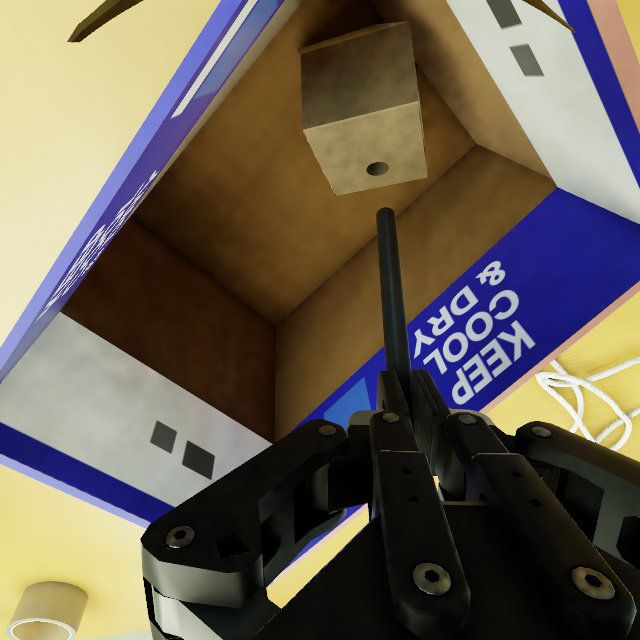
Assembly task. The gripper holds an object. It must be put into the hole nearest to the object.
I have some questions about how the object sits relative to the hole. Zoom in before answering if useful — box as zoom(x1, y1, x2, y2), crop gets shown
zoom(290, 80, 470, 260)
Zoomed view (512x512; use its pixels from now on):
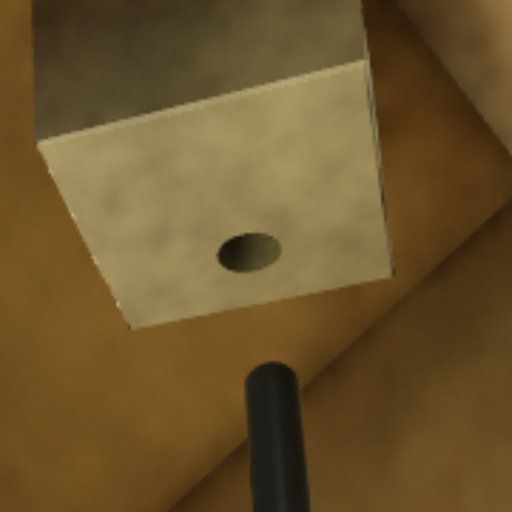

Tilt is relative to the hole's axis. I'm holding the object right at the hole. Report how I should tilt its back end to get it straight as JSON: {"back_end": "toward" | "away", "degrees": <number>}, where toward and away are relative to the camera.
{"back_end": "away", "degrees": 16}

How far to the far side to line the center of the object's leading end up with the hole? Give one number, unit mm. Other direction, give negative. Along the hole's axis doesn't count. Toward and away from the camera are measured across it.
10.1

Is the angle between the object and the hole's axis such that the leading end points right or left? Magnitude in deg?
0°

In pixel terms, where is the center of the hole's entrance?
(249, 253)

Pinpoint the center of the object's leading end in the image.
(270, 374)

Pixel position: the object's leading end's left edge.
(245, 377)

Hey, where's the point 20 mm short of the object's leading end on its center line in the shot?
(277, 456)

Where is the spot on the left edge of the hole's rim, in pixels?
(217, 257)

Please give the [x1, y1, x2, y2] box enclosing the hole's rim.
[217, 232, 281, 272]

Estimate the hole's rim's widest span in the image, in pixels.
65 px

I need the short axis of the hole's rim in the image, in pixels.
39 px

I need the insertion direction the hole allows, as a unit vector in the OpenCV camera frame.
[-0.03, -0.96, 0.29]

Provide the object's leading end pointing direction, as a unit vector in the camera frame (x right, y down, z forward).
[0.02, -0.84, 0.54]

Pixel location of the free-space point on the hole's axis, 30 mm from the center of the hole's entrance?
(259, 388)

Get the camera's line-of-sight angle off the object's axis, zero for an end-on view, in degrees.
44°

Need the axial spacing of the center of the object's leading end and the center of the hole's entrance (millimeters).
33.3 mm

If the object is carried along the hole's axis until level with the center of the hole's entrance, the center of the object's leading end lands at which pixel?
(258, 219)

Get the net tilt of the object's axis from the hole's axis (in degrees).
16°
